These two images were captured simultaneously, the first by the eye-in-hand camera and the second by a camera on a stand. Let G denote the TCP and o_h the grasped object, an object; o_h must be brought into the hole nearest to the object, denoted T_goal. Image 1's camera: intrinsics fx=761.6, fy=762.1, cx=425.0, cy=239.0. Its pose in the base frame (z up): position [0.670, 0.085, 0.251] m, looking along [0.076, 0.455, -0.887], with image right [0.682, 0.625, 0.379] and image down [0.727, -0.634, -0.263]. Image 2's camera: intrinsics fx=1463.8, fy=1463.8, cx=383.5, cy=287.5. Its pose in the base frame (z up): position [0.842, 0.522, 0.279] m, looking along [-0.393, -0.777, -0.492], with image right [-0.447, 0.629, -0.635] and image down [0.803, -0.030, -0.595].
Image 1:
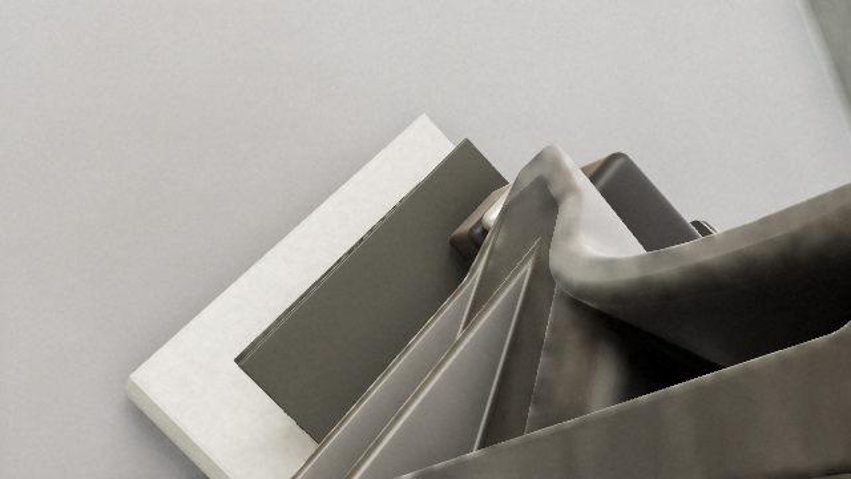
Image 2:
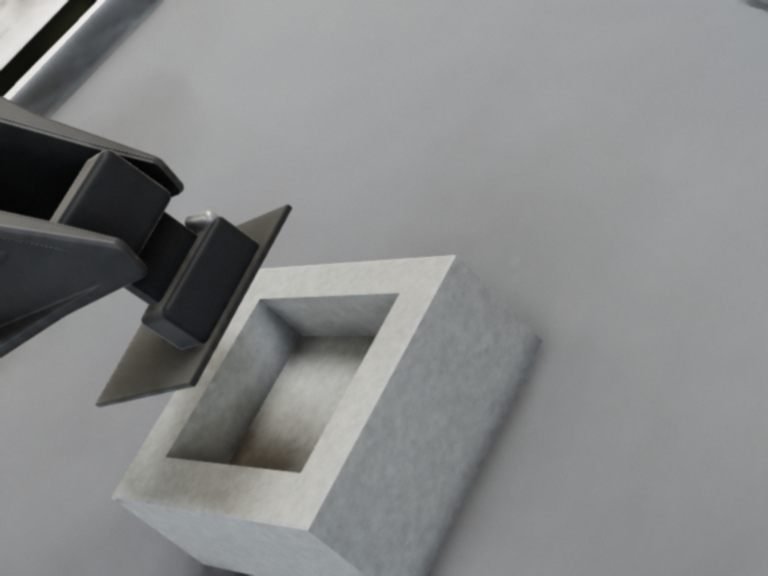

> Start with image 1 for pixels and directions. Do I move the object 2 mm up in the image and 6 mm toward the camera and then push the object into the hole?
Not yet. That move goes the wrong way. Tilt the object's tail end 6 deg up in the image and 8 deg away from the camera, pivoting on its leading end. Shift the object 2 mm up in the image and 6 mm away from the camera. Then guide it straight in.
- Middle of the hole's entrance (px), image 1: (416, 346)
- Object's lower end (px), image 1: (452, 341)
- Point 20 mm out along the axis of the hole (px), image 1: (447, 334)
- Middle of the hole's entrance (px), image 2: (278, 378)
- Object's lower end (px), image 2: (192, 311)
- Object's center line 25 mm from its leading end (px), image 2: (123, 264)
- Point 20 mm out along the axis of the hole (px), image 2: (232, 339)
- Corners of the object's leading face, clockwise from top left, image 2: (189, 249), (293, 207), (195, 387), (99, 408)
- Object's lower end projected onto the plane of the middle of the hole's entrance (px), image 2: (268, 375)
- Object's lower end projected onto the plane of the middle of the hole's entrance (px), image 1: (399, 360)
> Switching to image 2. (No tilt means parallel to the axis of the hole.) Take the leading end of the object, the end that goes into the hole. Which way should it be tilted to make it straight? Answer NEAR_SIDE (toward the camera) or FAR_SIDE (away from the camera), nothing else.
FAR_SIDE
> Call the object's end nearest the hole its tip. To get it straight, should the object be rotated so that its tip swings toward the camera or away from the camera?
Away from the camera
